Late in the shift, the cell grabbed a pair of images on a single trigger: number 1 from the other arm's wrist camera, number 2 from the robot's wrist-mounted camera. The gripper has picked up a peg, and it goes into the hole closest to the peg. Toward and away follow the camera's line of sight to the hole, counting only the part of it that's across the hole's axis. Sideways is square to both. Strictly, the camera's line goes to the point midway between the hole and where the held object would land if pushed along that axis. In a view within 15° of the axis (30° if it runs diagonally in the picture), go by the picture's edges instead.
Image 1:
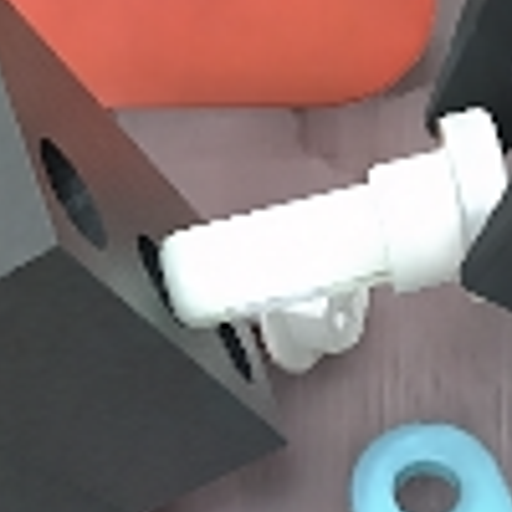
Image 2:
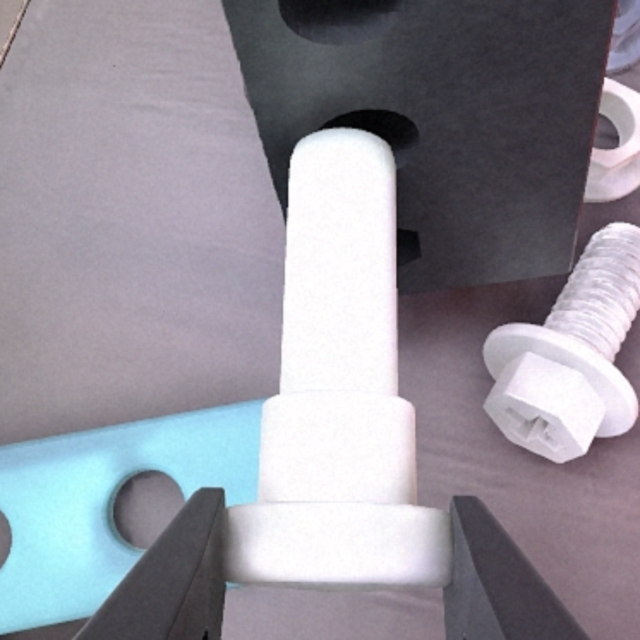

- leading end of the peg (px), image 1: (171, 285)
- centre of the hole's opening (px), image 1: (164, 281)
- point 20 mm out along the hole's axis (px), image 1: (268, 225)
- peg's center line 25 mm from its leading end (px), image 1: (318, 248)
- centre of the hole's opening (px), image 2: (365, 145)
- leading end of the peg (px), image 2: (342, 146)
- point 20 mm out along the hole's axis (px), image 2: (382, 265)
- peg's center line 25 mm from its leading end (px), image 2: (339, 321)
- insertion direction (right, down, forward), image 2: [-0.08, -0.79, 0.60]
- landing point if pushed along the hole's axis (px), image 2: (341, 136)
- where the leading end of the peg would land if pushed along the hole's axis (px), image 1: (162, 290)

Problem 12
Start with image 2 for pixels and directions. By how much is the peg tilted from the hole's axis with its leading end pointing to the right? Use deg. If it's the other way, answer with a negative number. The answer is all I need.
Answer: 7

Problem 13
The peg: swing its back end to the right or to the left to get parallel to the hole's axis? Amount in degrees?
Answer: 7° right

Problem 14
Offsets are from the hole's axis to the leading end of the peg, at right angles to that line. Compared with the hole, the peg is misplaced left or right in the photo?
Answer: Left

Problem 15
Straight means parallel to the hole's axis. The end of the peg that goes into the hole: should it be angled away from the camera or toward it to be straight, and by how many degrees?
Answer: Away from the camera, 12°

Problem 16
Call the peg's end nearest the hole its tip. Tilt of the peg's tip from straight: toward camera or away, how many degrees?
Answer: Toward, 12°

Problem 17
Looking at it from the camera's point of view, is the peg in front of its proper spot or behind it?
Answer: front

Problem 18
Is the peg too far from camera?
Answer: No

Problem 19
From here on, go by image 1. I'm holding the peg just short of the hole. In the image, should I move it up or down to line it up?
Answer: up

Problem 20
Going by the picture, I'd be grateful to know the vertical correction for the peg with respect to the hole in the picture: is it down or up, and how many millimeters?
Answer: Up, 1.0 mm
